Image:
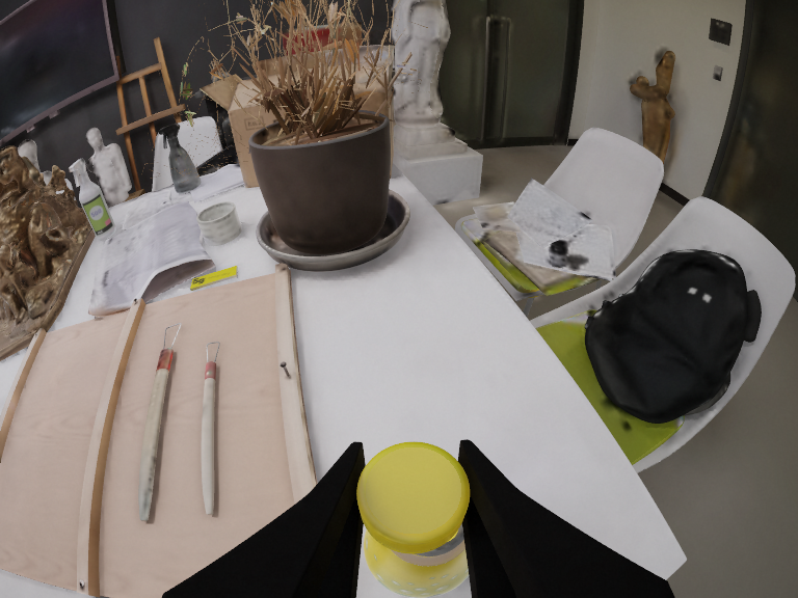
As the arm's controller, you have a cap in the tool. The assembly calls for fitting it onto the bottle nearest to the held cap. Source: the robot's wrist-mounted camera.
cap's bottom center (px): x=412, y=505
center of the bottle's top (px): x=430, y=513
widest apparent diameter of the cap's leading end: 103 px
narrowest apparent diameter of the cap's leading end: 94 px
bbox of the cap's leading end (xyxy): [361, 460, 464, 554]
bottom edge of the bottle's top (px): x=432, y=552
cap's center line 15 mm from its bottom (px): x=413, y=492
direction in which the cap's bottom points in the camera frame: [0.02, 0.75, 0.66]
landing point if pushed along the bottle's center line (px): x=412, y=507
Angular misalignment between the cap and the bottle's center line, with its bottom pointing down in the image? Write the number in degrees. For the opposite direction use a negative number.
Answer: 1
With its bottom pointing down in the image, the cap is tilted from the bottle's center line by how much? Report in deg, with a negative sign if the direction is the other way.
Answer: 1
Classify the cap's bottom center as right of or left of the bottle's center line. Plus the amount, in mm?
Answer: left, 5.5 mm
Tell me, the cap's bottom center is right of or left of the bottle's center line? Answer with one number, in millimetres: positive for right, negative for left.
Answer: -5.5
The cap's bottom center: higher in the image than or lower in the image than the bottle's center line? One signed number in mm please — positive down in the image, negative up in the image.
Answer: -2.1
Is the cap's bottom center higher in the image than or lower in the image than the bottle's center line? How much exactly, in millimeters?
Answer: higher, 2.1 mm
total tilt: 1°
